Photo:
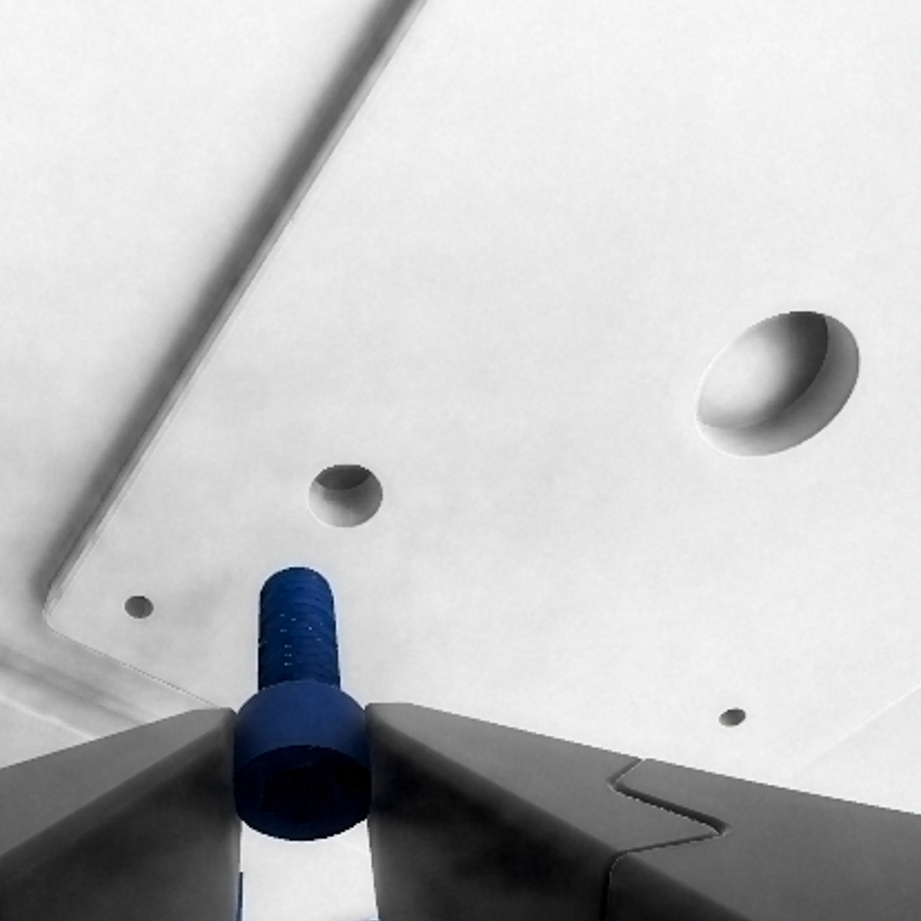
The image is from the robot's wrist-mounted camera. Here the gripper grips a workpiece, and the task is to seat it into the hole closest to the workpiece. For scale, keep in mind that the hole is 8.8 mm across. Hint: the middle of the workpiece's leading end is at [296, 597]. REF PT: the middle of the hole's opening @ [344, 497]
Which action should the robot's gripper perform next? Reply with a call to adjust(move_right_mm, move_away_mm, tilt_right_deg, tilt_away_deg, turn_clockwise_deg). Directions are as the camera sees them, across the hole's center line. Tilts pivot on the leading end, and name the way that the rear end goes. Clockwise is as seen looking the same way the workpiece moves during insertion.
adjust(6.2, -1.8, 0, 0, 0)
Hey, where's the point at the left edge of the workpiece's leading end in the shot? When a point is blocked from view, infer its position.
[259, 599]
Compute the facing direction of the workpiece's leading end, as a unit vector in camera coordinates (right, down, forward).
[0.00, -0.62, 0.79]
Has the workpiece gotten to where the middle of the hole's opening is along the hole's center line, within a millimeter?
No
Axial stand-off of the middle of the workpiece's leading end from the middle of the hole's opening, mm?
17.0 mm
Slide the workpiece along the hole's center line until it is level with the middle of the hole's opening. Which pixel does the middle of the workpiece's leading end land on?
[294, 513]
